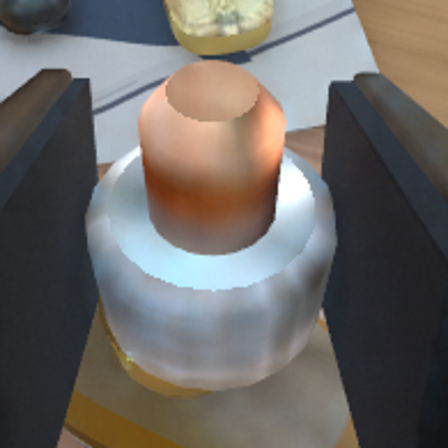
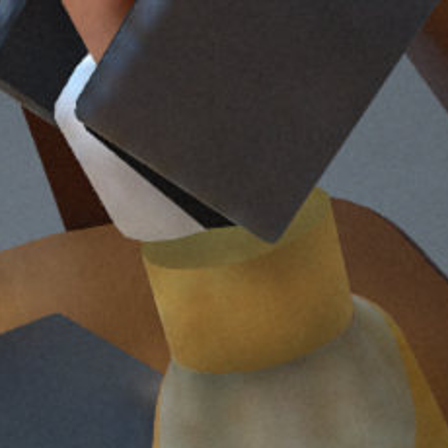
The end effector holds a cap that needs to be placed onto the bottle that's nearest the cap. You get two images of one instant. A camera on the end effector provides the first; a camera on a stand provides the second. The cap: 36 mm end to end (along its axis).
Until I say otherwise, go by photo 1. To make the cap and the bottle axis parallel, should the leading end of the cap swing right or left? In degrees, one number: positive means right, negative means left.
+1
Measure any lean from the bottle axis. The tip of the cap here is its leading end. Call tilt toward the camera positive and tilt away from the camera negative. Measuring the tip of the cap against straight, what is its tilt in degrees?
+12°
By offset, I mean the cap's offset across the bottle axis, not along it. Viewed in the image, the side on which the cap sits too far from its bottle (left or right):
Right
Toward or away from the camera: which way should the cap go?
Away from the camera
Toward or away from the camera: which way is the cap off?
Toward the camera
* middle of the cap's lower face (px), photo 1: [212, 292]
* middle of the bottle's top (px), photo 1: [179, 293]
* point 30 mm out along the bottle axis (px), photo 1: [166, 195]
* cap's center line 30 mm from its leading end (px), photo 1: [212, 136]
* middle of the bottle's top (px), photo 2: [234, 223]
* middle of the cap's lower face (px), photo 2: [219, 167]
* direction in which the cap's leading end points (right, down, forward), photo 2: [0.49, 0.72, 0.50]
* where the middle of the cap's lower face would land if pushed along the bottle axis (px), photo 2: [230, 208]
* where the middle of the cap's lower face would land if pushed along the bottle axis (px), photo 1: [212, 307]
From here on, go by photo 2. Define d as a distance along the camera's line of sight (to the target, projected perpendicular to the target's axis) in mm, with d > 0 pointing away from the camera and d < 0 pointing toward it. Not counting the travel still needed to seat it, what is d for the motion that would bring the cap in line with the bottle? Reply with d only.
-5.6
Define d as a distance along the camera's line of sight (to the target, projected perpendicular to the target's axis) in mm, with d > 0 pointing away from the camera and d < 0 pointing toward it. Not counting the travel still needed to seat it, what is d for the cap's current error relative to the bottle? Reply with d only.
5.6
